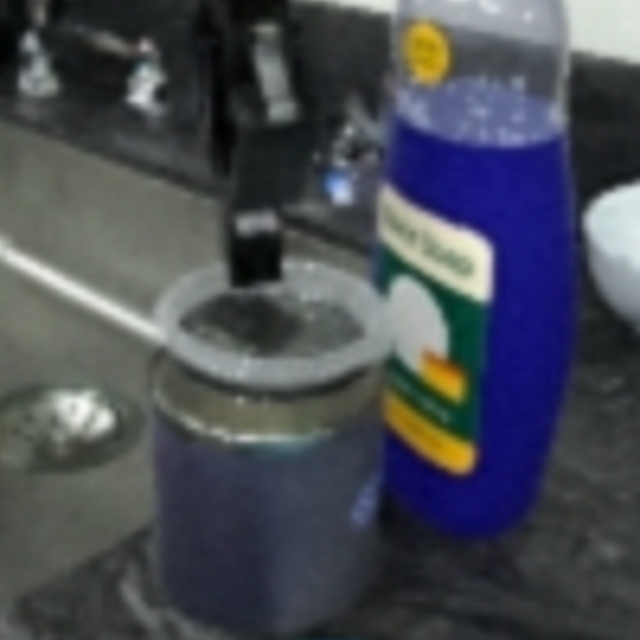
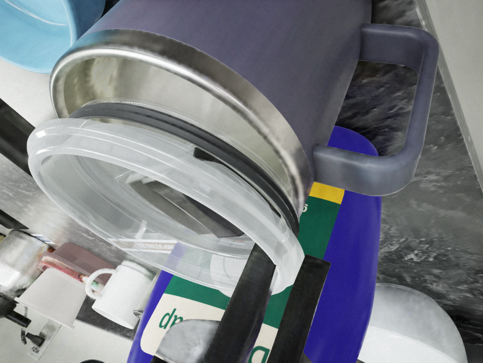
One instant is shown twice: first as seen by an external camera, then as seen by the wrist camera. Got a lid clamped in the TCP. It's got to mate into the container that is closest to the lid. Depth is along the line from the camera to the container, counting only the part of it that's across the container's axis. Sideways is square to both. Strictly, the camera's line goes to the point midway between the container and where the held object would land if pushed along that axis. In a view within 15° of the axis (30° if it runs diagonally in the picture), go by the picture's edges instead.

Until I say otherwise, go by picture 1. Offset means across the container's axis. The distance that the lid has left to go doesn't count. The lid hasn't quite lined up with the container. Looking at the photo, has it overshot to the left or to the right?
It has overshot to the right.
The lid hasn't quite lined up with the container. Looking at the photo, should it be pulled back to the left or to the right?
It should be pulled back to the left.
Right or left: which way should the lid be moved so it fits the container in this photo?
left
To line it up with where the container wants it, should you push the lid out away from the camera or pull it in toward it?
Pull in
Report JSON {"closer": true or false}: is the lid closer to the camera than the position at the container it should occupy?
{"closer": false}
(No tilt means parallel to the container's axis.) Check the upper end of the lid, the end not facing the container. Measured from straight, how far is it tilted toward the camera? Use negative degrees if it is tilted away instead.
-2°
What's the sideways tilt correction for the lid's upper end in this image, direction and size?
Left, 3°
